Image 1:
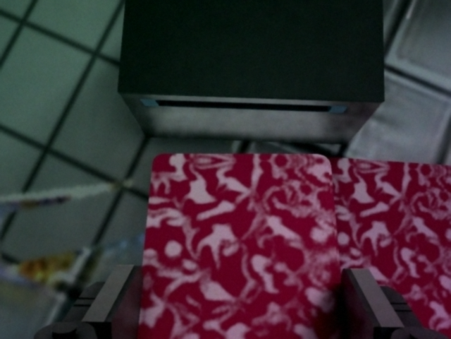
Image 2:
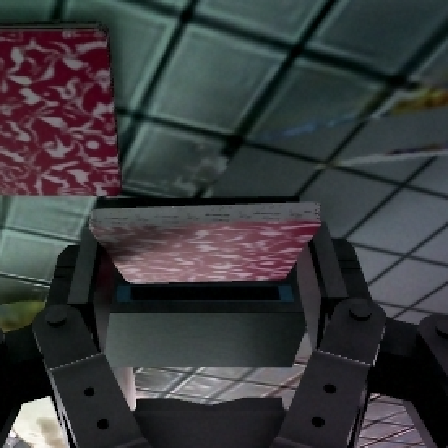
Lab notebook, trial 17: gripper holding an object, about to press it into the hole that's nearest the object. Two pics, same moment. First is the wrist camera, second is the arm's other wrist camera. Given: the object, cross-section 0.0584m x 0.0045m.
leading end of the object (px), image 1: (241, 156)
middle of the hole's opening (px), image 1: (243, 106)
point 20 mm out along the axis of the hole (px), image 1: (241, 162)
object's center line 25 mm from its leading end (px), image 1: (241, 225)
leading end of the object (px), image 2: (204, 275)
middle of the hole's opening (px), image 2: (204, 293)
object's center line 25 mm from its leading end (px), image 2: (204, 263)
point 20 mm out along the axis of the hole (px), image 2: (205, 268)
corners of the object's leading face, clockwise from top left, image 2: (131, 271), (280, 267), (281, 279), (131, 283)
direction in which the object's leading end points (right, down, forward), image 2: [0.07, 0.19, 0.98]
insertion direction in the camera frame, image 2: [0.04, 0.50, 0.86]
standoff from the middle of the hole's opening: 18 mm
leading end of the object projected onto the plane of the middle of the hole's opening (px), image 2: (203, 298)
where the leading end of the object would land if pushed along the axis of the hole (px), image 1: (243, 104)
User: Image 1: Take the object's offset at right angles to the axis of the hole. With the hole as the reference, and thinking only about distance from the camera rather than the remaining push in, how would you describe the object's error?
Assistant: Closer to the camera than the target
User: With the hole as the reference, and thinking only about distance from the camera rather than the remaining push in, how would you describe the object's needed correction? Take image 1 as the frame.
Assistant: Further from the camera
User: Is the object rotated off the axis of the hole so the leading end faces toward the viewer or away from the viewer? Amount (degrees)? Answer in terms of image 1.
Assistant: 19 deg away
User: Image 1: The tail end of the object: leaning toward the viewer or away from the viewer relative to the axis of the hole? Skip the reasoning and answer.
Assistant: toward
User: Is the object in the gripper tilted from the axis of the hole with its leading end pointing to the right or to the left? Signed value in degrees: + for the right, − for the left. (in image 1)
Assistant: -1
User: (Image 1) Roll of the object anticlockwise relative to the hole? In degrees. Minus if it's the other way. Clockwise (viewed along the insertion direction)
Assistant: +1
